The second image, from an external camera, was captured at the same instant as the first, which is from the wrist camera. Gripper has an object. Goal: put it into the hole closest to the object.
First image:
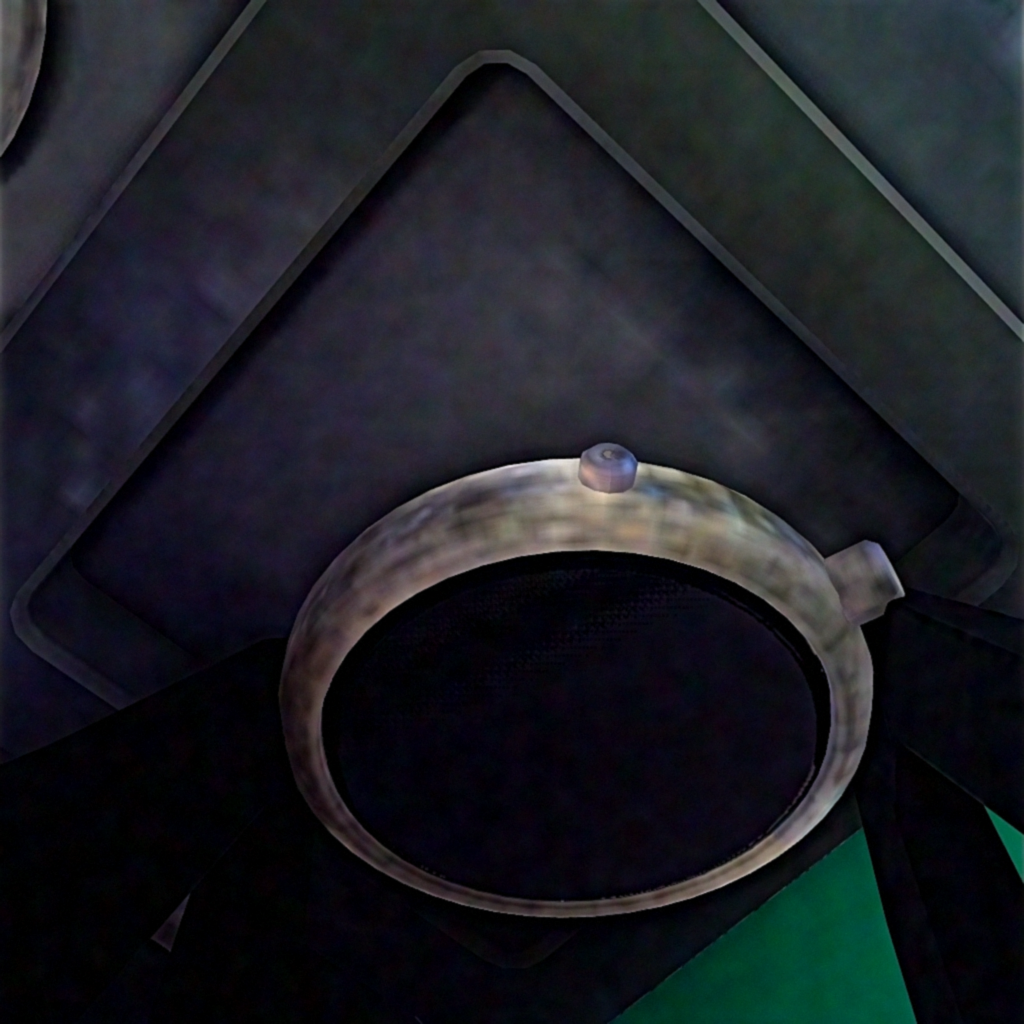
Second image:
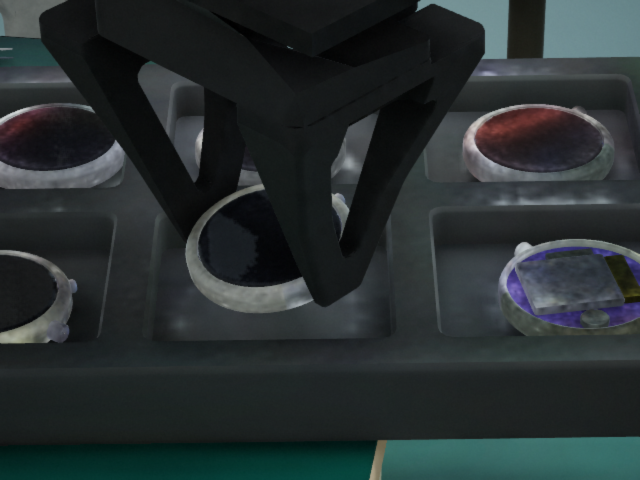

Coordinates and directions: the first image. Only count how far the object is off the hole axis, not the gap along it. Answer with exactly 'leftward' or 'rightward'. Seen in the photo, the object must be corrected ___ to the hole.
leftward
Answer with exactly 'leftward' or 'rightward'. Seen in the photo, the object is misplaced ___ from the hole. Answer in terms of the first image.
rightward
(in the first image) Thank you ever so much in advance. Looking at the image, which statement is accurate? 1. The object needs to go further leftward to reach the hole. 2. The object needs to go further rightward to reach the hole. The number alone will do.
1
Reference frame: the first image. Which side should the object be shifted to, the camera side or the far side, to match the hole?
The camera side, 3 mm.
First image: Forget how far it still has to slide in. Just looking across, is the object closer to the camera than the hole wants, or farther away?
farther away
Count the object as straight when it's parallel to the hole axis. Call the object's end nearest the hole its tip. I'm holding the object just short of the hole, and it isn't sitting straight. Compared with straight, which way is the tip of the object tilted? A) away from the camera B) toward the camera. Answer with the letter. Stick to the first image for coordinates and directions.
B
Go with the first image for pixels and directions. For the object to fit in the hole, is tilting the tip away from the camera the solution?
Yes
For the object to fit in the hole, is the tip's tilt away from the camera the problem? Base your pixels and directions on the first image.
No
